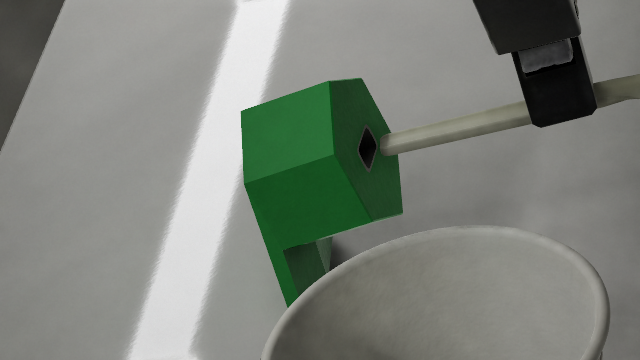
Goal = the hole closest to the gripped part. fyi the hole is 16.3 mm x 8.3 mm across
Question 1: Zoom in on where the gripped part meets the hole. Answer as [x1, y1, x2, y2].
[290, 30, 460, 200]
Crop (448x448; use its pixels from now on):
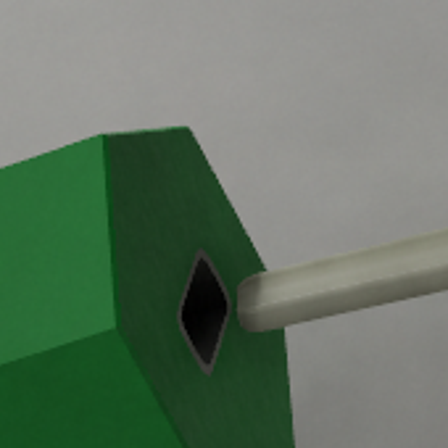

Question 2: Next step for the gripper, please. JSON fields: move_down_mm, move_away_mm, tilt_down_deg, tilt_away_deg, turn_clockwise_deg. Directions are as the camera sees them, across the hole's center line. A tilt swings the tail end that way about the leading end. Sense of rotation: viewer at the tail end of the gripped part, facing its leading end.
{"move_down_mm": -0.9, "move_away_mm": -1.3, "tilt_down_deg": -5, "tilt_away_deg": -14, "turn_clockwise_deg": 0}

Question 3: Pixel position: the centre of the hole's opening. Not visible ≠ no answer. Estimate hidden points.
[204, 311]

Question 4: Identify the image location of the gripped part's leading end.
[238, 307]

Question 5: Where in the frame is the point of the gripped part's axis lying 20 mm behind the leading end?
[391, 271]

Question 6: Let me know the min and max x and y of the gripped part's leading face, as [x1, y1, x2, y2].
[235, 280, 242, 334]

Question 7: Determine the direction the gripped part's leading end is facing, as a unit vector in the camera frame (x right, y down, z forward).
[-0.96, 0.23, 0.16]

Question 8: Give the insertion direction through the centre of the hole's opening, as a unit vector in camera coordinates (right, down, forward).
[-0.87, 0.28, 0.39]

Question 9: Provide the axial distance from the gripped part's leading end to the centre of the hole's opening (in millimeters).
4 mm

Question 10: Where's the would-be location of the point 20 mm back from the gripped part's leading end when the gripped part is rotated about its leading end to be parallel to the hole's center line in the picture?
[379, 261]

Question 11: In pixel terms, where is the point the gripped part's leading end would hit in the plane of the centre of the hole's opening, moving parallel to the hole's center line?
[210, 316]

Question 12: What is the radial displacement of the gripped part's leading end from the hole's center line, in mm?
2 mm
